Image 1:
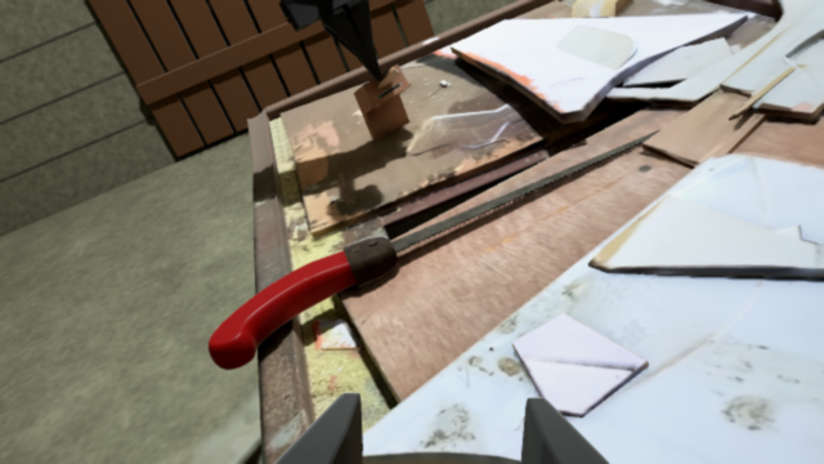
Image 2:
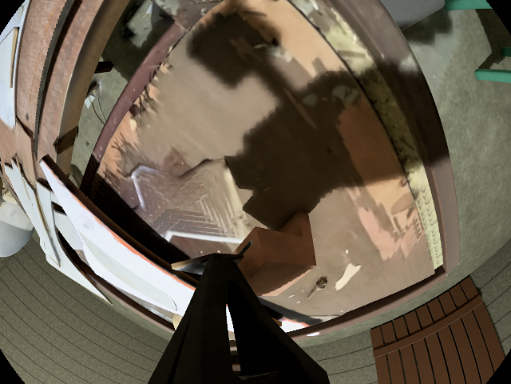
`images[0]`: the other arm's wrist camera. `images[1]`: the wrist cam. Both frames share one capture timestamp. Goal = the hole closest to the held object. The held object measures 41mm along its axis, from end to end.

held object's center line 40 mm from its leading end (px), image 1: x=394, y=68
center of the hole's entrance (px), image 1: x=389, y=90
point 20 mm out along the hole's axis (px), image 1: x=394, y=86
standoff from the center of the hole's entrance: 2.2 mm

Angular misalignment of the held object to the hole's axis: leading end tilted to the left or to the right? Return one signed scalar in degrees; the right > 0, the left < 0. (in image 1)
4
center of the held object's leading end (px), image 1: x=386, y=84
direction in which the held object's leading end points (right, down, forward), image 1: [-0.22, 0.18, 0.96]
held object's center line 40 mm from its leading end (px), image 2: x=173, y=267
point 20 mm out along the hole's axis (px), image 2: x=210, y=249

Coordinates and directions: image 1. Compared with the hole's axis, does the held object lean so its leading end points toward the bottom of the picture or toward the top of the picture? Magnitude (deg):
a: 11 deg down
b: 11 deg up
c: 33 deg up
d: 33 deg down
a

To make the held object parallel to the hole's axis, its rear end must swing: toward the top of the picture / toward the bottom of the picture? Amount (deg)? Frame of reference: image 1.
down, 11 deg

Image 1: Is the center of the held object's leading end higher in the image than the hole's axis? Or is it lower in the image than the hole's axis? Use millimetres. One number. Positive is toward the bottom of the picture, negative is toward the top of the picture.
-5.7

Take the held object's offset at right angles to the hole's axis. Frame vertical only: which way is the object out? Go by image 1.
Toward the top
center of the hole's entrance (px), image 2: x=239, y=254
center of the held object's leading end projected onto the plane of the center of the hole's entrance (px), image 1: x=385, y=84

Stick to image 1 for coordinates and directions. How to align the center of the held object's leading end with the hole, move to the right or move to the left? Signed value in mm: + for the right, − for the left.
3.7

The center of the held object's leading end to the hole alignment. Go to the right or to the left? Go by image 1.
right
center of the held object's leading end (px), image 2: x=239, y=263
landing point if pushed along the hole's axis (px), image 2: x=242, y=264
